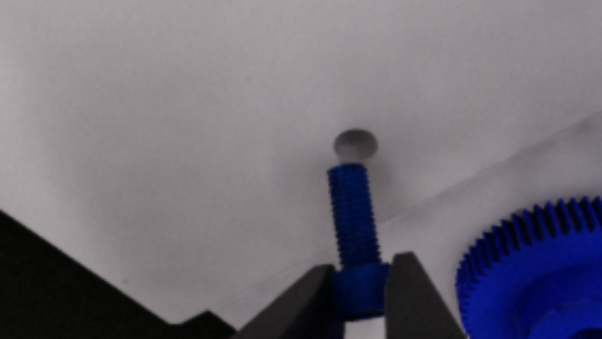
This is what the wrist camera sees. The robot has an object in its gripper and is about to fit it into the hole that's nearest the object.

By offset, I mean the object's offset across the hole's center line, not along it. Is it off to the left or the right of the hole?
left
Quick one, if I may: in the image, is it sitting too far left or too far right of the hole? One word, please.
left
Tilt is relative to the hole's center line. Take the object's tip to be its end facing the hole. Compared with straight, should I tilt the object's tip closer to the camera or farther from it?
Farther from the camera.
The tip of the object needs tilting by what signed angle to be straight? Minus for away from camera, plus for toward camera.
-27°
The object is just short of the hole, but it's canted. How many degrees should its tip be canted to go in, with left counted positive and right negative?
-7°
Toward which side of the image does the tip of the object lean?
Left
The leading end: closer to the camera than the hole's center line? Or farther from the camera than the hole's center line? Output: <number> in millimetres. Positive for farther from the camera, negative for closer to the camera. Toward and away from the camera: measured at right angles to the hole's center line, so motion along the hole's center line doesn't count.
0.2
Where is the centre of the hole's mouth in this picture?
(355, 146)
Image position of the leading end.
(346, 169)
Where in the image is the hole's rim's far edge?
(356, 162)
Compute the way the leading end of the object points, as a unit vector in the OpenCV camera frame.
[-0.15, -0.86, 0.49]
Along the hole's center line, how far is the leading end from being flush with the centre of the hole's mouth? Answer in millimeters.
6.6 mm
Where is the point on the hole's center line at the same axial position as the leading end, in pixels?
(356, 168)
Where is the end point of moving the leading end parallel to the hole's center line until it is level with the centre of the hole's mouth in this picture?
(346, 147)
